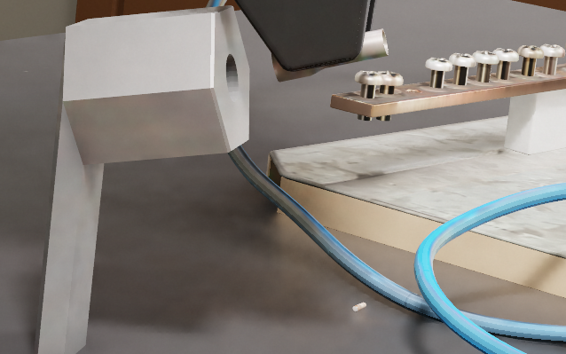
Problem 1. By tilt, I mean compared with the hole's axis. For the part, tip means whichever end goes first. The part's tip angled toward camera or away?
toward

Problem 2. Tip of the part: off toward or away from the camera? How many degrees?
Toward, 3°

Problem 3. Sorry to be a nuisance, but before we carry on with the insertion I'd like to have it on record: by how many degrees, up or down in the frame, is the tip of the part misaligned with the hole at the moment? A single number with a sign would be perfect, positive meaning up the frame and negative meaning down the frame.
-6°

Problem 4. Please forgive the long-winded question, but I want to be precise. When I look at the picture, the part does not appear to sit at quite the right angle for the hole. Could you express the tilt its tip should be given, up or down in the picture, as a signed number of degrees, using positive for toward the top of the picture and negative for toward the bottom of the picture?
+6°

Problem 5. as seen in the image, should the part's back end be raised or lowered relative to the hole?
it should be lowered.

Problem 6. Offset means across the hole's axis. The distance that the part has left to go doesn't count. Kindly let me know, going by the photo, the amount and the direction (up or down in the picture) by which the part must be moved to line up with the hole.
Down, 1.9 mm
